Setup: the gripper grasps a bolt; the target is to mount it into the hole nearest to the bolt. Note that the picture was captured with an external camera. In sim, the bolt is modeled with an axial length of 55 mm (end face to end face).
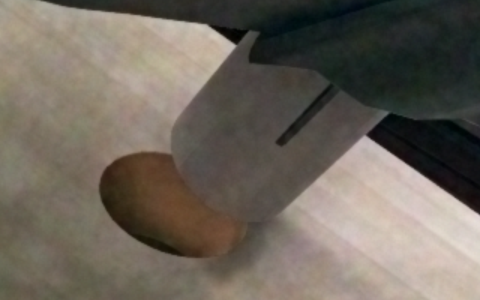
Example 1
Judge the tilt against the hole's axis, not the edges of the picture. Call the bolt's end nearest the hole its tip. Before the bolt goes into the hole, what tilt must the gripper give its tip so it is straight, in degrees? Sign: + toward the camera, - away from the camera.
+8.6°

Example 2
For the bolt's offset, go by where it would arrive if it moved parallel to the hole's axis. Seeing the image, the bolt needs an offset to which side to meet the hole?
The left

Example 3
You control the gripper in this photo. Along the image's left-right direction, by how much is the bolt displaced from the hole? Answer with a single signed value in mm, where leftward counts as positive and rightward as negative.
-4 mm

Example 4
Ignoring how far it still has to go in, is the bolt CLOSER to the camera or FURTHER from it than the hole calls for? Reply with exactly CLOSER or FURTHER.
FURTHER

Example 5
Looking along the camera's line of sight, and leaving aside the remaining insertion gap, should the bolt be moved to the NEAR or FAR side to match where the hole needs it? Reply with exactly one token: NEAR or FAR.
NEAR

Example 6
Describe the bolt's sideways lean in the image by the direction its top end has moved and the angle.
Right, 14.5°
